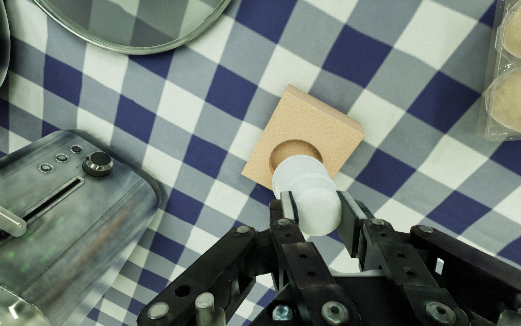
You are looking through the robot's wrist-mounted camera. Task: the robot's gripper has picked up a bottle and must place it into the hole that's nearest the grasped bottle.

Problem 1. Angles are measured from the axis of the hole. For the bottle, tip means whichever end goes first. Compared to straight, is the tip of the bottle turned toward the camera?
No
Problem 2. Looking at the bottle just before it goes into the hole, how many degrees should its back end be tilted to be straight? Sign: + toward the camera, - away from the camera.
-17°
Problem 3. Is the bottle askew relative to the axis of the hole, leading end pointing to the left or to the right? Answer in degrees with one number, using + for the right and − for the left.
-9
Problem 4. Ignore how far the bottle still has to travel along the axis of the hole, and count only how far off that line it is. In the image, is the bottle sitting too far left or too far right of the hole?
Right
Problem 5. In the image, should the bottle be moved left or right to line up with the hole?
Left
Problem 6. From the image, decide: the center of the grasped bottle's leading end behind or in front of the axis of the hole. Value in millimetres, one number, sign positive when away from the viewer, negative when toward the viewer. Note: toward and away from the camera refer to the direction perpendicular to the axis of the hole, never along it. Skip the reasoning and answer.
-3
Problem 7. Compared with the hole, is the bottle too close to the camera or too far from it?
Too close
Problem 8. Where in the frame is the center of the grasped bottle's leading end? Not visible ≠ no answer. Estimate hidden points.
(300,182)
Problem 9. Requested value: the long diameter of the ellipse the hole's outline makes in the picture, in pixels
54
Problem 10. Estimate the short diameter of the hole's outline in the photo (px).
48
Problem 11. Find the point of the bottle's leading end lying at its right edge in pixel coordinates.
(328,185)
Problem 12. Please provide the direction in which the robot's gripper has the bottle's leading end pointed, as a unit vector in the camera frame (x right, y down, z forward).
[0.00, -0.17, 0.99]
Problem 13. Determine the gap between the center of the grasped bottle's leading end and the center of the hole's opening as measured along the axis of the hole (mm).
37
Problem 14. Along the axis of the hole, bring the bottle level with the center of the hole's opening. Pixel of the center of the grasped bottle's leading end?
(302,162)
